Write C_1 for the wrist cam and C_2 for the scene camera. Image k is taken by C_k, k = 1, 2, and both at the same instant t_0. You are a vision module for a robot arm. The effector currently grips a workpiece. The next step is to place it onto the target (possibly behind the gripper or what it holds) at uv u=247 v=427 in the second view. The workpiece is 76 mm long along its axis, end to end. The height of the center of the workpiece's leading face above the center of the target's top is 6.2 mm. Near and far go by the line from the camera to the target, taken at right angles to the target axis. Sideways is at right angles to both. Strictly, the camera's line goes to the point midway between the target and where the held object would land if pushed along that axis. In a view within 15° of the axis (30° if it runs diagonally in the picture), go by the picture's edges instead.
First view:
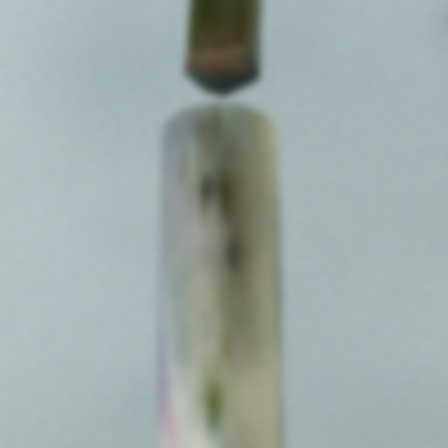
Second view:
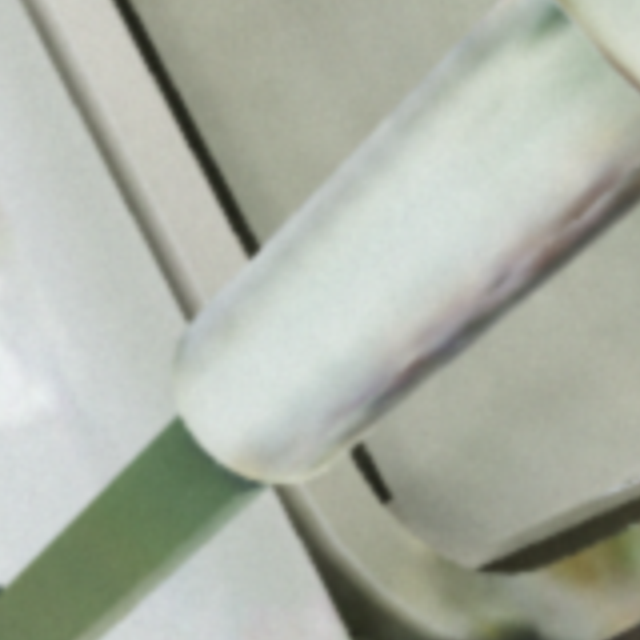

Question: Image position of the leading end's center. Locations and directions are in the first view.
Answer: (220,134)
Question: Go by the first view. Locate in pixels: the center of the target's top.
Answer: (222,73)
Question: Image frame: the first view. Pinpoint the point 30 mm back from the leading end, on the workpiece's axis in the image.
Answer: (220,399)
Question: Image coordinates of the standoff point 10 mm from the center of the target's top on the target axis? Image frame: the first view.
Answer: (221,147)
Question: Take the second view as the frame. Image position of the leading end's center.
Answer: (263,390)
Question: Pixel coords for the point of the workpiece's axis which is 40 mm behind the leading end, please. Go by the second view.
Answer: (622,54)
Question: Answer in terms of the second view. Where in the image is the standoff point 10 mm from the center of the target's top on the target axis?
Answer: (329,357)
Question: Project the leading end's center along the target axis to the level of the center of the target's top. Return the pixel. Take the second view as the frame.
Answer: (213,433)
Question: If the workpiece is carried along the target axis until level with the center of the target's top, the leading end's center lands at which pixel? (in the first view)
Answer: (220,89)
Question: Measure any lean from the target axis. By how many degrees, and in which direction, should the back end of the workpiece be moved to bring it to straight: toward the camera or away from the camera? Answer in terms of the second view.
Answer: 6°, away from the camera
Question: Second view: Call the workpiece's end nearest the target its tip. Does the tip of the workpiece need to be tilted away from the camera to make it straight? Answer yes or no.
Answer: no
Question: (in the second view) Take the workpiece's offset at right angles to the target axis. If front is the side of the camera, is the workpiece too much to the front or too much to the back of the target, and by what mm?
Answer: Too much to the front, 2.5 mm.
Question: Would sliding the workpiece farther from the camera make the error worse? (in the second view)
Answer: No
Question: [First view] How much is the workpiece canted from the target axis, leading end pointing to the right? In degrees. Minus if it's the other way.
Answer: -1
